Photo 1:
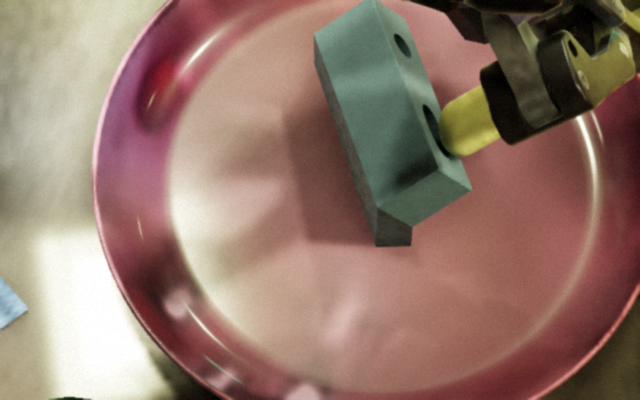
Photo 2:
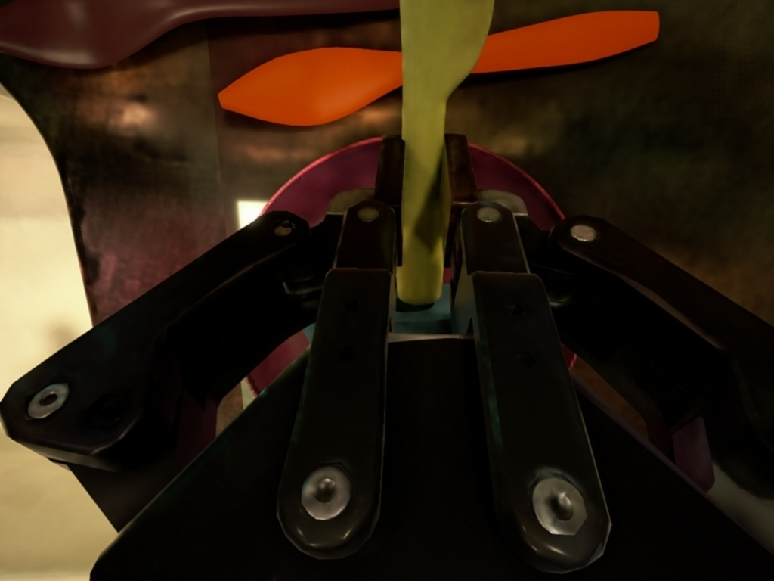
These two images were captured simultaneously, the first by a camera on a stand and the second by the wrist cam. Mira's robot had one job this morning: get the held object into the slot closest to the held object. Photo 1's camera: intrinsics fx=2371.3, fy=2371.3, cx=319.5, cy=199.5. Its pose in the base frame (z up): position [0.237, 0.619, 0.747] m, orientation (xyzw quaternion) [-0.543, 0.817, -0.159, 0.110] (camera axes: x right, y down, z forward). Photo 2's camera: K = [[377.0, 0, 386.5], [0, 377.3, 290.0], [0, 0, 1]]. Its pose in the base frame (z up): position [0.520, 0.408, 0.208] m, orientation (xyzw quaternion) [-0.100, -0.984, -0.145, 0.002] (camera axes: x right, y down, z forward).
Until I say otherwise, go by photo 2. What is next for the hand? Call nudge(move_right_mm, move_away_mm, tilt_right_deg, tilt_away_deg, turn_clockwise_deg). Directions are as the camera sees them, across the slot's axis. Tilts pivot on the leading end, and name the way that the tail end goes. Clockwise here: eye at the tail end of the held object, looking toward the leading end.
nudge(-3.6, 0.4, -5, 4, 0)
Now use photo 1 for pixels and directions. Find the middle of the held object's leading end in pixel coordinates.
[441, 138]
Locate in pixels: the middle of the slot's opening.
[436, 130]
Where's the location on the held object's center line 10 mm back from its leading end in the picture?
[466, 124]
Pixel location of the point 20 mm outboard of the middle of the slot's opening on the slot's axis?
[485, 99]
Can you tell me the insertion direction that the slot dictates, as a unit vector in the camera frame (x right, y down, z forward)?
[-0.79, 0.50, 0.36]
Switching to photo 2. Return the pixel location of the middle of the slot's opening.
[411, 303]
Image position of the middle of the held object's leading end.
[419, 302]
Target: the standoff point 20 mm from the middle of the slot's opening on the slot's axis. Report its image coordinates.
[406, 274]
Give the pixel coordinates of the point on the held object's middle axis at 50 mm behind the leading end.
[421, 222]
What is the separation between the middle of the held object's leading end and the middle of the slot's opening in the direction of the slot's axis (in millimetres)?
1 mm
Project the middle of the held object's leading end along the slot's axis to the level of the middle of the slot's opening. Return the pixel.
[419, 303]
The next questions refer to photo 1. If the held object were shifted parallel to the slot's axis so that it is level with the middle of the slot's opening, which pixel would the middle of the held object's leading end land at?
[439, 139]
